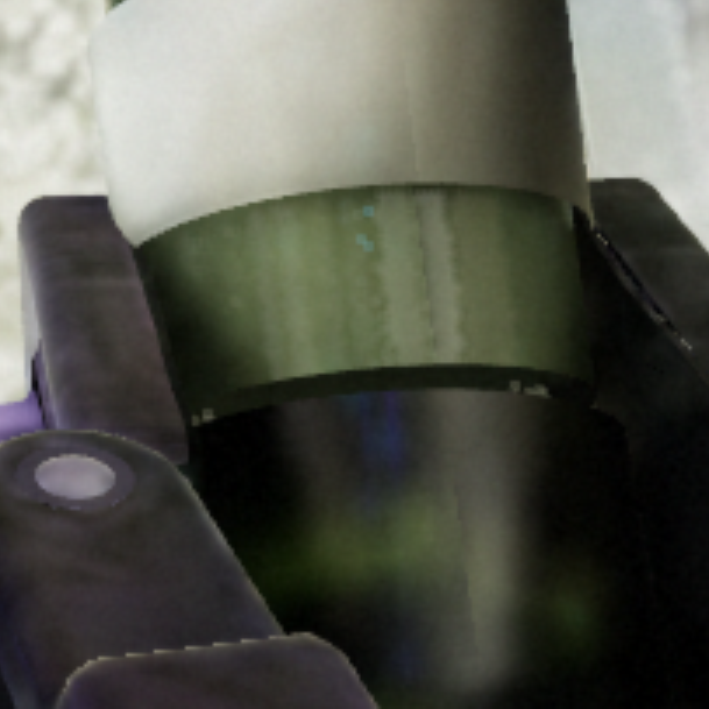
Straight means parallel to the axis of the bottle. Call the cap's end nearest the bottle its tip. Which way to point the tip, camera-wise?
Toward the camera.
